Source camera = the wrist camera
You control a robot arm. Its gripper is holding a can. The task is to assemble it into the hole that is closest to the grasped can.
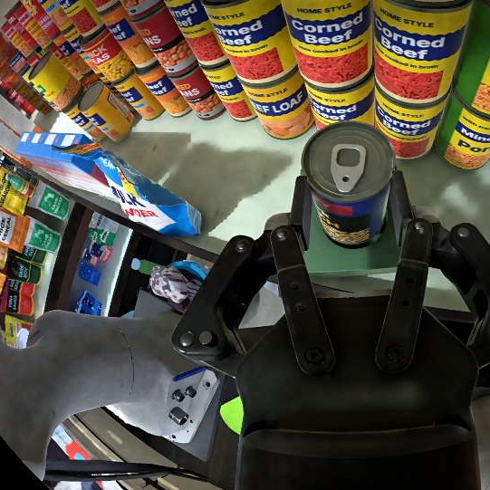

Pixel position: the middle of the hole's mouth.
[353, 215]

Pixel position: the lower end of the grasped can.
[352, 213]

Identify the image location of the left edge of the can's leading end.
[319, 219]

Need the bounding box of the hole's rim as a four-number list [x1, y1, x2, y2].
[320, 184, 387, 249]

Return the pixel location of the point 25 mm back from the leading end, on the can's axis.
[351, 200]

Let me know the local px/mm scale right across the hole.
1.2

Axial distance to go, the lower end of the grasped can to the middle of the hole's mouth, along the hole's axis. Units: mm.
Unclear at this size: about 0 to 11 mm. A closer look would settle it.

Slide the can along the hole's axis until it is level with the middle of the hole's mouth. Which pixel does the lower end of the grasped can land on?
[352, 215]

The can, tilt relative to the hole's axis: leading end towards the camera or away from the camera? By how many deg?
3° towards

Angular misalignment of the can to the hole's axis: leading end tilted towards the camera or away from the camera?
towards

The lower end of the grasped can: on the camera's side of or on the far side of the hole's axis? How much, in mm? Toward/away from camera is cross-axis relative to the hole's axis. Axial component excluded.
0 mm

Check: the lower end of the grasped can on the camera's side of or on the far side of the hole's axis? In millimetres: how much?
0 mm

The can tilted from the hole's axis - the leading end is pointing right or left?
left

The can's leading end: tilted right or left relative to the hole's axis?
left
